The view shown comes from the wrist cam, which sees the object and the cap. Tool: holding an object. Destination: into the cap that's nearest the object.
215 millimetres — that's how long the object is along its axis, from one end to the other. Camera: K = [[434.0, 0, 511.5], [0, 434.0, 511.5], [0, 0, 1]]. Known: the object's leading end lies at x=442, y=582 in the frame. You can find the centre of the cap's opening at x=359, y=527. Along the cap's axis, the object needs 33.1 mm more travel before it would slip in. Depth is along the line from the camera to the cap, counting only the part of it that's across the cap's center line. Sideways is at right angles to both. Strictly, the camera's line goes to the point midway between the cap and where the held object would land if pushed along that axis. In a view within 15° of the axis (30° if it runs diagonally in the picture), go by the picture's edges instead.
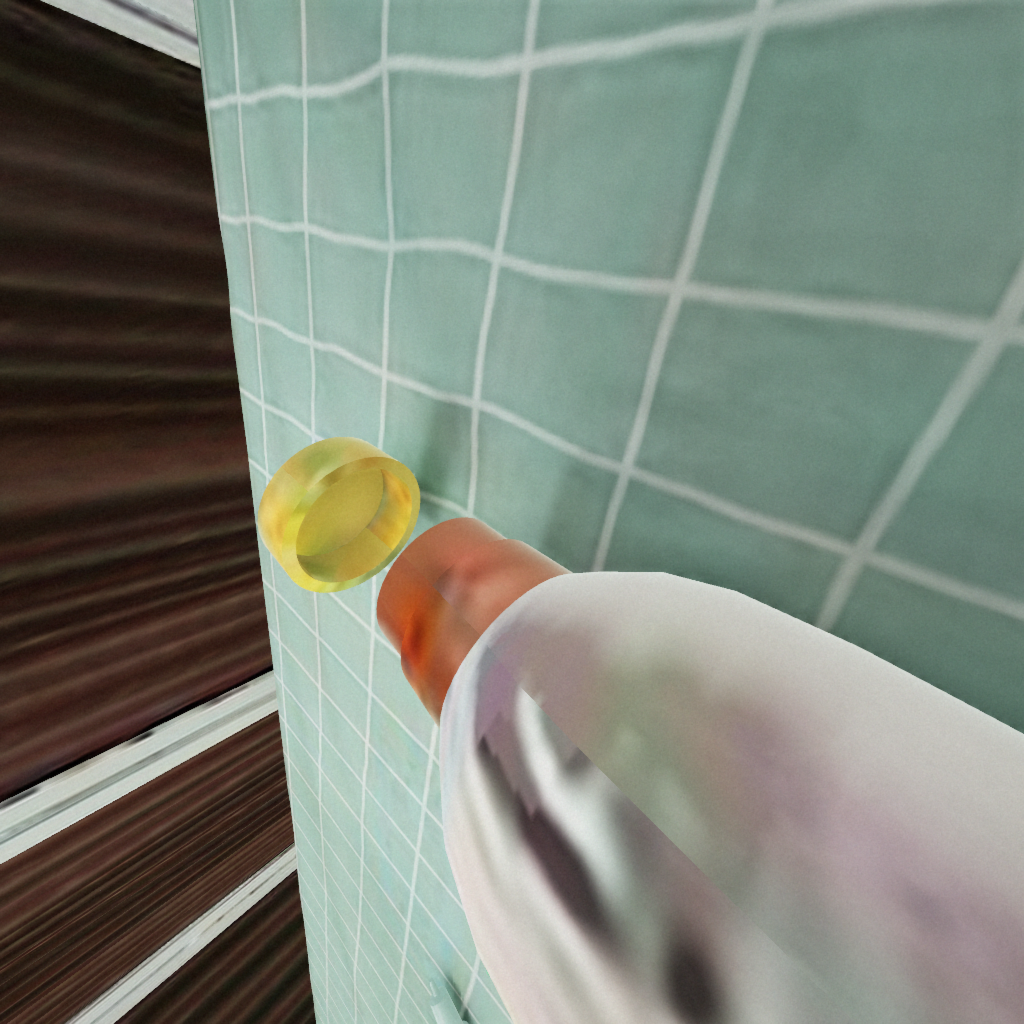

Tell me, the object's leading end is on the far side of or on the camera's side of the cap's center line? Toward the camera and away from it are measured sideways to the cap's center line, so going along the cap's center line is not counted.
camera's side
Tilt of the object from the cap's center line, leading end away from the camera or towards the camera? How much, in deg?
away, 9°
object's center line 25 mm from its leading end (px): x=512, y=646
